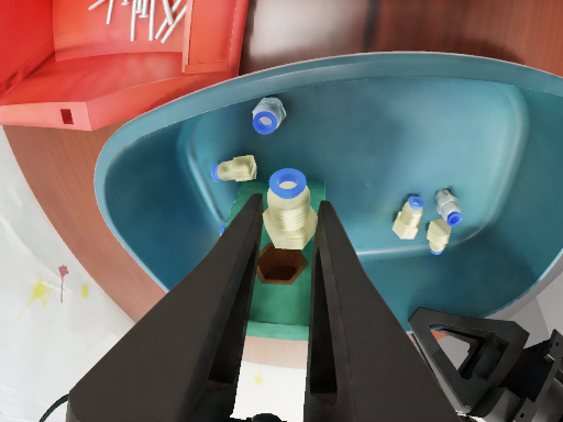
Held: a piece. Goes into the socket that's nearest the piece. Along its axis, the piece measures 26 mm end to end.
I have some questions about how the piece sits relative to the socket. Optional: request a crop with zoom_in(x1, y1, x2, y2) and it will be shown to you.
zoom_in(220, 120, 400, 300)
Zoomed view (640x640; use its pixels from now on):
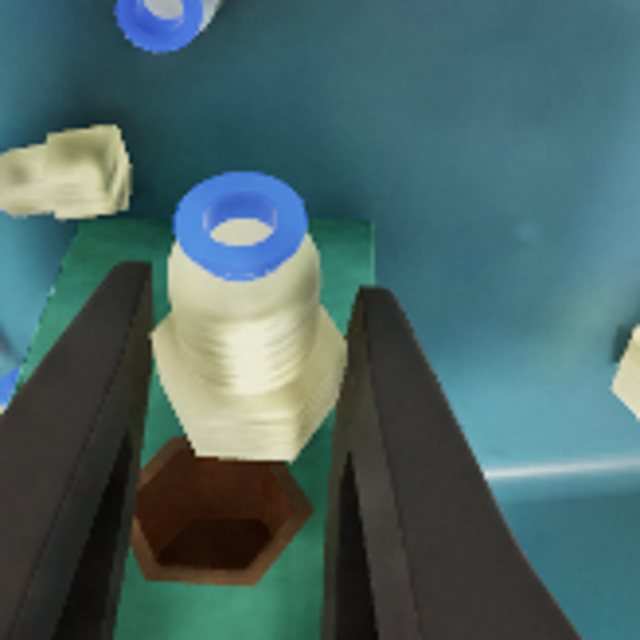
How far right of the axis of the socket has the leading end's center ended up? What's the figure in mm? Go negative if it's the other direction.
5.9
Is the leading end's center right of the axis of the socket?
yes
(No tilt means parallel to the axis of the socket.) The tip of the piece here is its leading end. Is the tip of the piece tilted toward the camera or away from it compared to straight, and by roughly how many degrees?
Away from the camera, 10.9°
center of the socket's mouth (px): (210, 506)
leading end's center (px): (251, 390)
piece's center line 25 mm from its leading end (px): (240, 222)
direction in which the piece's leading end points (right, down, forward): [0.07, 0.60, 0.80]
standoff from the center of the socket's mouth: 20.2 mm
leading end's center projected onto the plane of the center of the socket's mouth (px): (260, 505)
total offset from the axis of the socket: 6.0 mm
